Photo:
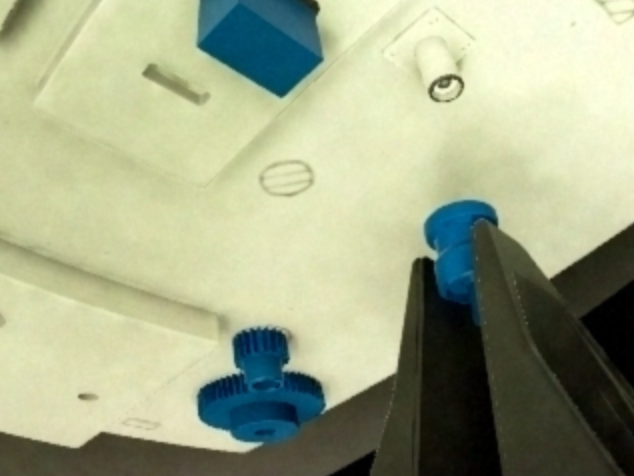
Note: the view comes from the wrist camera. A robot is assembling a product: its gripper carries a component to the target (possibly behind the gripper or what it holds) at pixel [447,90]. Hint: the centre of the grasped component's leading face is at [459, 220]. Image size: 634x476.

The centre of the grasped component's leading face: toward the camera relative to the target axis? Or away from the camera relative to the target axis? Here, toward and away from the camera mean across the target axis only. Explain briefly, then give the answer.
Leading end at [459, 220], target at [447, 90]
Gap along the axis ≈ 32.6 mm
Pushed straight on, it lands at [418, 106]
Its miss has a component of 5.1 px away from the camera
Scale that way ≈ 3.07 px/mm
Offset = 5.1 / 3.07 = 1.7 mm
Final answer: away
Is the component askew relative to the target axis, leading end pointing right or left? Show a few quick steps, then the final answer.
Leading end at [459, 220]
10 mm back along its center line: [470, 264]
If it were straight, that would be at [474, 262]
The difference has a component of 4.8 px left
At about 5.38 px/mm, that's 4.8 / 5.38 = 0.9 mm
Its rear end leans asin(0.9 / 10) = 5° that way, so its leading end points right
Final answer: right
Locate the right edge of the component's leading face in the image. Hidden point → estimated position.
[495, 209]
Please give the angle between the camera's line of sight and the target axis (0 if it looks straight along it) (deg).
46 deg
